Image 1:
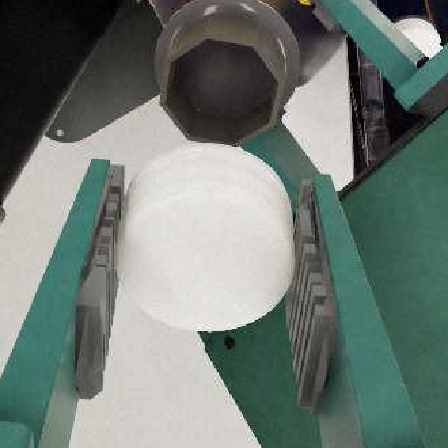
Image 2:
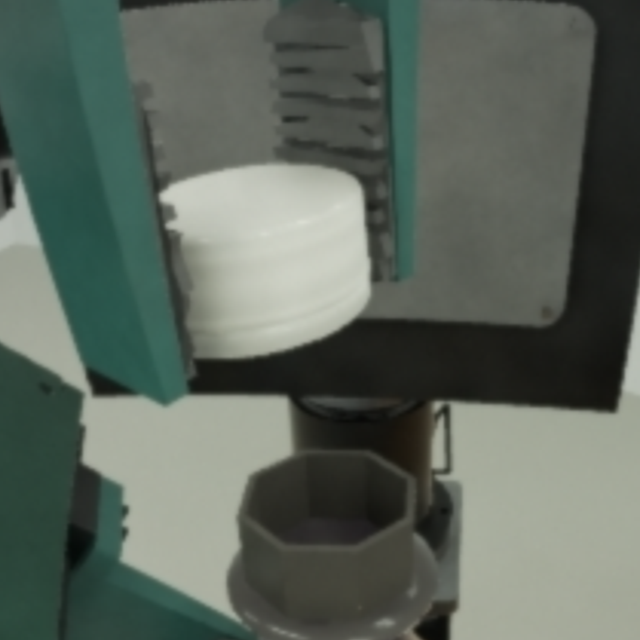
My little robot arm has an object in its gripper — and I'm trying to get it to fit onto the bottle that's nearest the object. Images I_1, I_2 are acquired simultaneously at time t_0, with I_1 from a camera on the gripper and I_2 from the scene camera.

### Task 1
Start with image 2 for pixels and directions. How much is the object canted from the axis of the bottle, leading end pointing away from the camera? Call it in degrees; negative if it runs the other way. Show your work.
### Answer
If it were straight, the object would be seen about 68° from end-on
It's seen about 66° from end-on
Its back end leans 68 - 66 = 2° closer to the camera, so its leading end points farther from the camera
Answer: 2
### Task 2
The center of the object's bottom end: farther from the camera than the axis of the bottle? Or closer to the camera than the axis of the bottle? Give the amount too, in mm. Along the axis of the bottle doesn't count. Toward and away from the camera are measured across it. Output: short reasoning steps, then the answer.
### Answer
Image 2: leading end at (254, 304), bottle at (328, 494)
Image 1: leading end at (206, 213), bottle at (219, 93)
Let g be the gap along the axis, d the offset away from image 2's camera, and s the offset to the right in image 2
s ≈ -9.9 mm
In image 2 it looks 31.4 mm out along the axis: 0.82 g + 0.58 d + 0.02 s = 31.4
In image 1 it looks 1.9 mm across the axis (right is positive): -0.57 d - 0.82 s = 1.9
Solving: g = 30.8 mm, d = 10.9 mm
Answer: Farther, 10.9 mm
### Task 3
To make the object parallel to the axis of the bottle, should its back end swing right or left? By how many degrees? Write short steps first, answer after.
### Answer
Leading end at (254, 304)
10 mm back along its center line: (246, 247)
If it were straight, that would be at (249, 246)
The difference has a component of 3.7 px left
At about 6.5 px/mm, that's 3.7 / 6.5 = 0.6 mm
Its back end leans asin(0.6 / 10) = 3° that way, so its leading end points right
Answer: Right, 3 deg
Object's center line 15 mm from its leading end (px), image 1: (204, 256)
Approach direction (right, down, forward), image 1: [0.14, -0.52, 0.84]
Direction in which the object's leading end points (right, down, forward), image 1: [0.07, -0.54, 0.84]
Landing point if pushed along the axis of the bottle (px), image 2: (268, 465)
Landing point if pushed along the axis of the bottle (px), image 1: (217, 145)
